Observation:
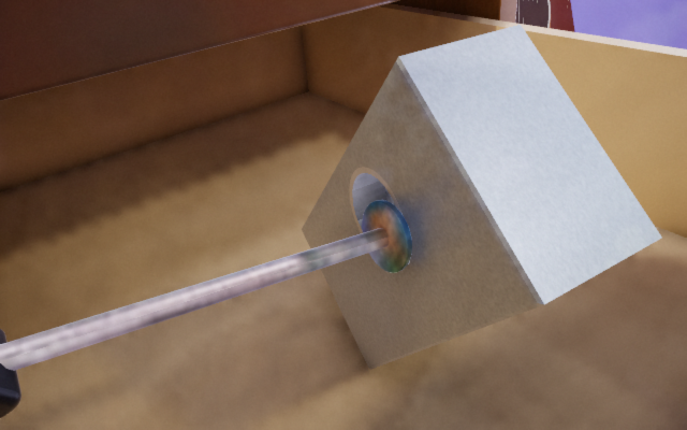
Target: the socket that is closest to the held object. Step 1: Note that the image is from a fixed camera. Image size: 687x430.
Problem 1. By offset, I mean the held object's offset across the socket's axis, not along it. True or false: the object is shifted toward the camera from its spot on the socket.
True

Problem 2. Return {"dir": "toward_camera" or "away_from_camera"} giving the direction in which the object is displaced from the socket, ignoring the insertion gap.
{"dir": "toward_camera"}

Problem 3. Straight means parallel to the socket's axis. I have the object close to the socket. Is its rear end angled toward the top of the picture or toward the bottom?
Top

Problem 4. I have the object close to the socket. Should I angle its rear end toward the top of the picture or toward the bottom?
Bottom

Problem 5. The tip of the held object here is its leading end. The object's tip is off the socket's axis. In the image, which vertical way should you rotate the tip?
Up

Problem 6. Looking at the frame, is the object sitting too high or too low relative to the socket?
Too low

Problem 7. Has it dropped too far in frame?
Yes

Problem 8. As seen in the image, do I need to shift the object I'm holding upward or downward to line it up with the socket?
upward

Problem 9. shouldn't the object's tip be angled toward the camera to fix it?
yes

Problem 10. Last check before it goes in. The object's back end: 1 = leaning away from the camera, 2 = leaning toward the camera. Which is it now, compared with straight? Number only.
2

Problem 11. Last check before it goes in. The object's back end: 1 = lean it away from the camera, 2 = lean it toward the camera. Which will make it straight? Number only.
1
